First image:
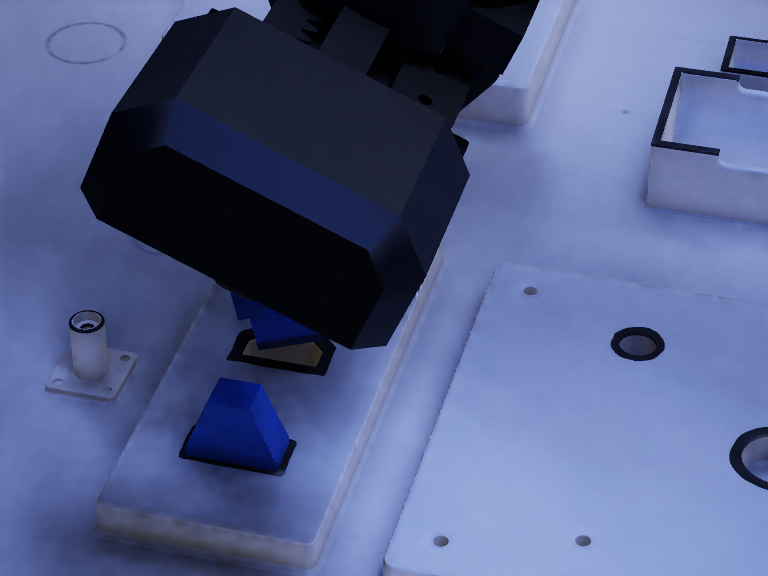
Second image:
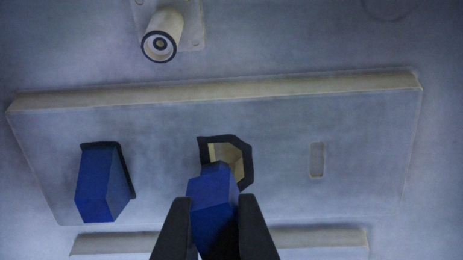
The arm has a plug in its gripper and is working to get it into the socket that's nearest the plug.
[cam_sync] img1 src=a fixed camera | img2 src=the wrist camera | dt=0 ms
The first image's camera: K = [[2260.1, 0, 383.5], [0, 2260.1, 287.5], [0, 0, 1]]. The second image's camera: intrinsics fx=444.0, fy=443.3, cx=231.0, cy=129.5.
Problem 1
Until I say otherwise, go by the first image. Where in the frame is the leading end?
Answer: [294, 335]
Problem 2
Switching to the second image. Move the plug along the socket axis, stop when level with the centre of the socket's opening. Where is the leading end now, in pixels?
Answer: [224, 173]
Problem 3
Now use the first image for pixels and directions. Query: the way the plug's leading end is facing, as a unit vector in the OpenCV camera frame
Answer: [0.20, 0.82, 0.53]
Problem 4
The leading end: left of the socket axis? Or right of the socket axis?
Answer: Right
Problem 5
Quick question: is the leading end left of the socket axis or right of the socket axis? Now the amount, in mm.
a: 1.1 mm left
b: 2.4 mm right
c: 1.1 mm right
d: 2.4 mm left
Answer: b
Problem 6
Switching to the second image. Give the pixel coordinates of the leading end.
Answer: [223, 185]
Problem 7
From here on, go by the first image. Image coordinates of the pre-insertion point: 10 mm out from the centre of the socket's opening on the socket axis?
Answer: [283, 315]
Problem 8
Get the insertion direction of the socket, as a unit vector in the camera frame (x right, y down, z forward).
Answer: [0.00, 0.79, 0.61]
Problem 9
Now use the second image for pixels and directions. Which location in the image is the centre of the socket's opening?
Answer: [226, 166]
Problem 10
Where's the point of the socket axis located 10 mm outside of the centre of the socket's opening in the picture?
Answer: [224, 189]
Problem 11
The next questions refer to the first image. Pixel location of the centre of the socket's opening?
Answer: [285, 348]
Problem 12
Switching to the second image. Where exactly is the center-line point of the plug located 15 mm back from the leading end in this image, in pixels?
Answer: [221, 214]
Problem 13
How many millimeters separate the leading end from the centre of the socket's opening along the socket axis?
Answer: 5.2 mm
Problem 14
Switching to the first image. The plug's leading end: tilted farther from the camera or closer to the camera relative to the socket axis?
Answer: Closer
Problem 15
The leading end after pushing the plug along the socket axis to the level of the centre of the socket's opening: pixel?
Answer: [295, 352]
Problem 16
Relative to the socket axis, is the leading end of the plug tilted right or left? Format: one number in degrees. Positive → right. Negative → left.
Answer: 11.4
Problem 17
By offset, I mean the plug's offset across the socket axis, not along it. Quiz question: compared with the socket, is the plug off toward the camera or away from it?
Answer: Toward it
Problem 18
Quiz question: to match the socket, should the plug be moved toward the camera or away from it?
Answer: Away from it
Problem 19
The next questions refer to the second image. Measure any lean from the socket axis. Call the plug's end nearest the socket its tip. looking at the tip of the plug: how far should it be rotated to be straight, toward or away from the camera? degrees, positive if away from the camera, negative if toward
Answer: -12.6°
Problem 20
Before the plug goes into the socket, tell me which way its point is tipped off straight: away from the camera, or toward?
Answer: Away
